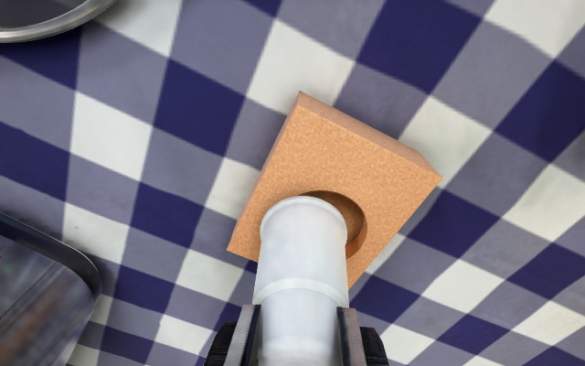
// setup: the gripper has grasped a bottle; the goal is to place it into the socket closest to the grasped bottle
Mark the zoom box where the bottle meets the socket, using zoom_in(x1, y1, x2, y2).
zoom_in(190, 76, 480, 366)
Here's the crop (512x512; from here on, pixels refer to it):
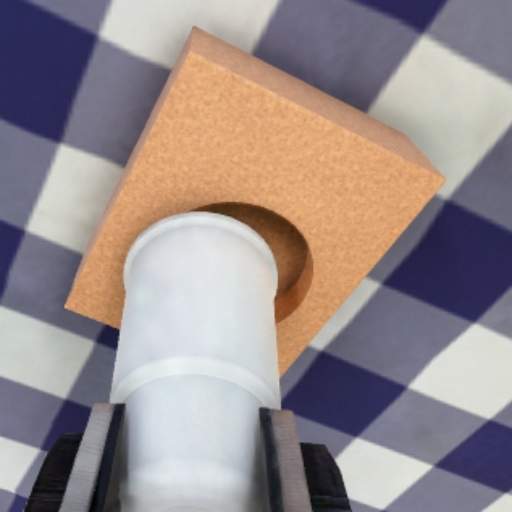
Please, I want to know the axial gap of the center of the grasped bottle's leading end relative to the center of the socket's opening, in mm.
2.0 mm
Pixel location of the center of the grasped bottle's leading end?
x=200, y=275
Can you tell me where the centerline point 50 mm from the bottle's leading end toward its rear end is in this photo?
x=194, y=422
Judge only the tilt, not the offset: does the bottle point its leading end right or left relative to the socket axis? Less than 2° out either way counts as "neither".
neither
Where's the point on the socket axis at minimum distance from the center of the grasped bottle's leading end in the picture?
x=229, y=277
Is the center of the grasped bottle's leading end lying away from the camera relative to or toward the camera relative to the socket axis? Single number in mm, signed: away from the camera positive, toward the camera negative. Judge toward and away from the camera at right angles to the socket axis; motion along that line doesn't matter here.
-1.0
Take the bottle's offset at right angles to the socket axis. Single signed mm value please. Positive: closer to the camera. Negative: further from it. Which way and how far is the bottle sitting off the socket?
1.0
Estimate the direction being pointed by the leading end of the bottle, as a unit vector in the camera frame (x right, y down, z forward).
[0.06, -0.48, 0.88]
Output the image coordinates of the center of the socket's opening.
x=229, y=273
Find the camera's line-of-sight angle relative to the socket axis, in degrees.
37.5°
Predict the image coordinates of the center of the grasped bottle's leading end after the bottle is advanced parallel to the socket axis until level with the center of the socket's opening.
x=200, y=271
